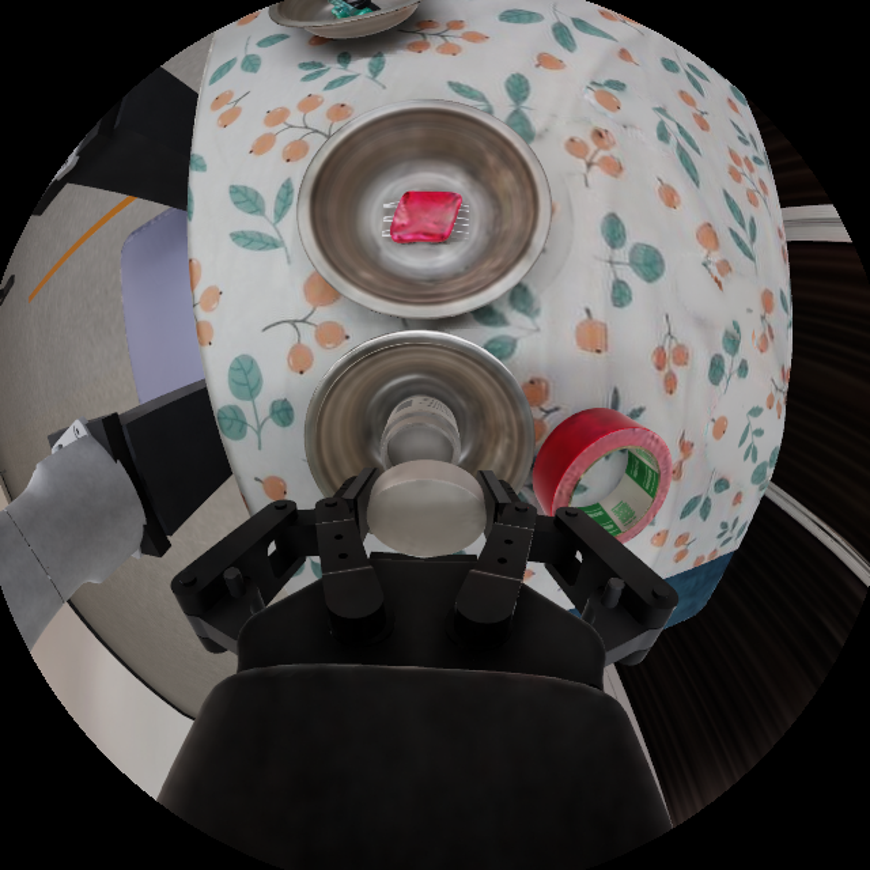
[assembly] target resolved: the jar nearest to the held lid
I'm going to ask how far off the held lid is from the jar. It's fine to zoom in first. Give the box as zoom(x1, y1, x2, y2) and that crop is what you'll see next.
zoom(360, 400, 570, 610)
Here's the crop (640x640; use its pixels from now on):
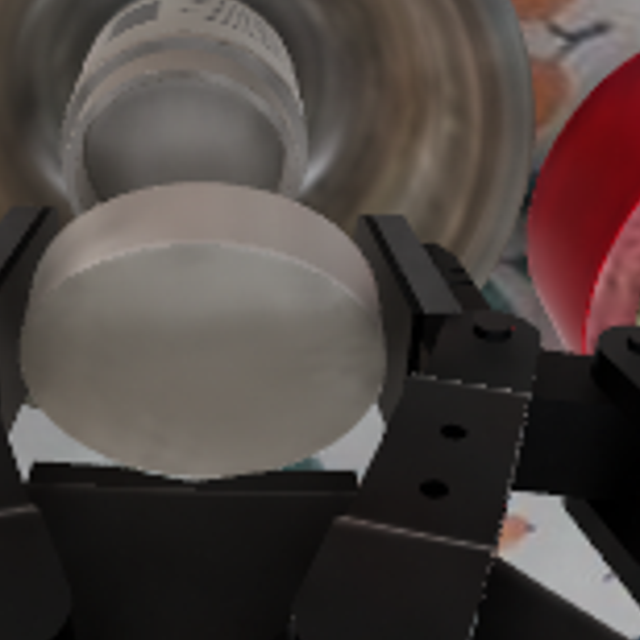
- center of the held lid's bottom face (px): x=204, y=315
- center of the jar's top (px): x=182, y=180
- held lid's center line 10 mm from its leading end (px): x=202, y=366
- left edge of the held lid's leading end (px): x=32, y=305
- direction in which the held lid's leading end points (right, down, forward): [0.01, -0.56, 0.83]
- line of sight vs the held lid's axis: 47°
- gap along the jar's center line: 39.1 mm
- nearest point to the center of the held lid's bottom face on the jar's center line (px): x=173, y=295
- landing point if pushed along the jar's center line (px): x=206, y=197
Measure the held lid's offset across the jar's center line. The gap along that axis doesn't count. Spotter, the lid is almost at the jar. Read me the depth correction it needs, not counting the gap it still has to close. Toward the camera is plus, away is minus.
+3.3 mm
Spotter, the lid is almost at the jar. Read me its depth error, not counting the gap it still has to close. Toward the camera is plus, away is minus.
-3.3 mm
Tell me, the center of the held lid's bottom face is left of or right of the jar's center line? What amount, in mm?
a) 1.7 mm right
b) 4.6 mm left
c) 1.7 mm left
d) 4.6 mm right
d
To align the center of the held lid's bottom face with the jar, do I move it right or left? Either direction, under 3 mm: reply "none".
left
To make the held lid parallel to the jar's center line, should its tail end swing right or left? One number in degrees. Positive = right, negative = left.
0
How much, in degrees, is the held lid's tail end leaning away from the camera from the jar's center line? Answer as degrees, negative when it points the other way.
+13
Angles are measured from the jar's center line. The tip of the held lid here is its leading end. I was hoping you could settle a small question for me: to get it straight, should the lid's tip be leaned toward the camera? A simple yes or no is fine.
No
